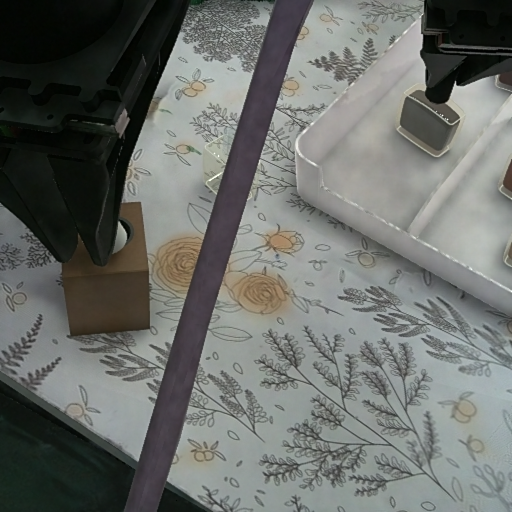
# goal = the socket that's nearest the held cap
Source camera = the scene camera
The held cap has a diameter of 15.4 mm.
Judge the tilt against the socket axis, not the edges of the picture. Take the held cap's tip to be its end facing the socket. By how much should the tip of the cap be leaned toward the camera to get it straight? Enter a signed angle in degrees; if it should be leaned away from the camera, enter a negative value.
8.0°

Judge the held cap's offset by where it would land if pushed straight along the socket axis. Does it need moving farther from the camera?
Yes.

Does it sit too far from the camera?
No.
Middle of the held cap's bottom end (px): (111, 240)
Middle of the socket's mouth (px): (112, 232)
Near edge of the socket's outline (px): (113, 246)
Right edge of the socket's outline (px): (130, 231)
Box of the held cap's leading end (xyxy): [96, 226, 127, 254]
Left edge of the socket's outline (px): (93, 233)
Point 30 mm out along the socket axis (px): (109, 189)
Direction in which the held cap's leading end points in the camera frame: [0.19, 0.47, 0.86]
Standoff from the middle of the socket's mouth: 5.9 mm
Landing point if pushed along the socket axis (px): (112, 248)
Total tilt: 18.6°
